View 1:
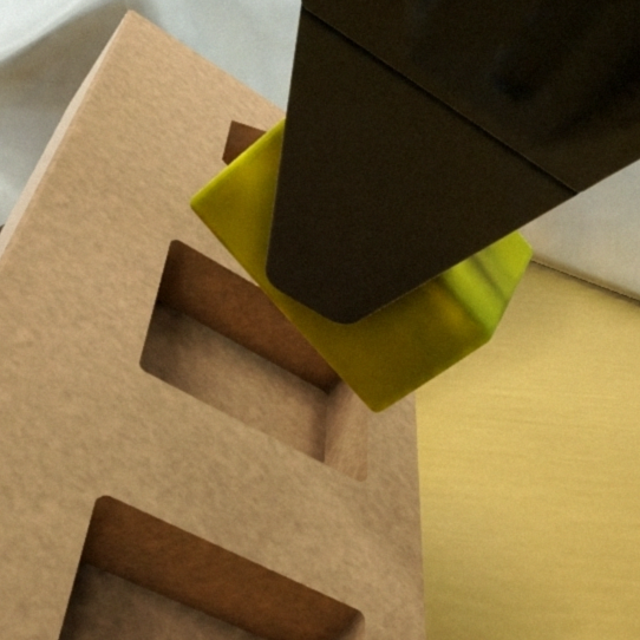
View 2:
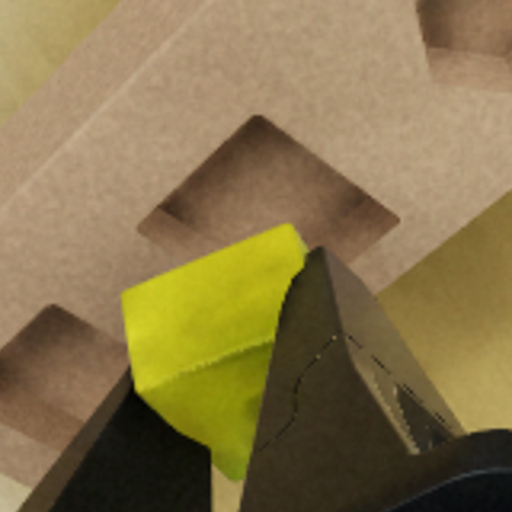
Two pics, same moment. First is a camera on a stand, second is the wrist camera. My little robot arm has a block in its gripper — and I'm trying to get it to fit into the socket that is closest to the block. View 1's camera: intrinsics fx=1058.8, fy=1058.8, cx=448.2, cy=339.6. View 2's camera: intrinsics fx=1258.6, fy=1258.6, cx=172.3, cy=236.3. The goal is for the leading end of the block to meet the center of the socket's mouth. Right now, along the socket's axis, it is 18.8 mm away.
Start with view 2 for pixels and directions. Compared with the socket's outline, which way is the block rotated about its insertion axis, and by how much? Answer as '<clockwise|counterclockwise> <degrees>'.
clockwise 20

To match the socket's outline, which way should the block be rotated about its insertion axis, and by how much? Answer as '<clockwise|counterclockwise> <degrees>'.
counterclockwise 20

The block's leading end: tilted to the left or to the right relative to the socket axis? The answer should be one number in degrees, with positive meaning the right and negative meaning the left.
0

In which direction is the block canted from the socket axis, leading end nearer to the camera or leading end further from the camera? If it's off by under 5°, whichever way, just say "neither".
nearer

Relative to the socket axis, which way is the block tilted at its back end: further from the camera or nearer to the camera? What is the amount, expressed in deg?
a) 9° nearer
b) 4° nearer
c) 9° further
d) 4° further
c

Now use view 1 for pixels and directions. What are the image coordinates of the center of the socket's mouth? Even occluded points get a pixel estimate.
x=266, y=357

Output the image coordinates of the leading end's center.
x=322, y=268

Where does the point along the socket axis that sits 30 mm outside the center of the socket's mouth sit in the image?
x=401, y=201

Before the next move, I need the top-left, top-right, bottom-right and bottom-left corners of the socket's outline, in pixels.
x=172, y=236, x=368, y=349, x=367, y=486, x=134, y=367

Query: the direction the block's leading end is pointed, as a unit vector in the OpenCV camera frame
[-0.72, 0.51, 0.46]

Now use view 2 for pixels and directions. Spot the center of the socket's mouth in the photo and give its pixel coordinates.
x=268, y=224

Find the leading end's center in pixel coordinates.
x=247, y=310

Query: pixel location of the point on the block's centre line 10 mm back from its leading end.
x=257, y=365

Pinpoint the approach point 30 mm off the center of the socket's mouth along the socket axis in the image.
x=296, y=358

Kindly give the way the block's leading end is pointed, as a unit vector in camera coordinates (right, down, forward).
[-0.11, -0.75, 0.65]

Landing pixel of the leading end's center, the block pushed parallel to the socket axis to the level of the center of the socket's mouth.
x=233, y=229

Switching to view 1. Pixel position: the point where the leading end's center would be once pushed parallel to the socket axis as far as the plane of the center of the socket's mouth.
x=239, y=365

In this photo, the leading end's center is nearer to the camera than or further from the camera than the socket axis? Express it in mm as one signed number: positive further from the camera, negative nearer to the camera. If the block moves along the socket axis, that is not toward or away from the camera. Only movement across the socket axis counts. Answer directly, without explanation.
-5.4

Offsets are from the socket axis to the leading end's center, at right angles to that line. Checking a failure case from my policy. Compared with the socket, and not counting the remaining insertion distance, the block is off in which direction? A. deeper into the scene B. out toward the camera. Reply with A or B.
B
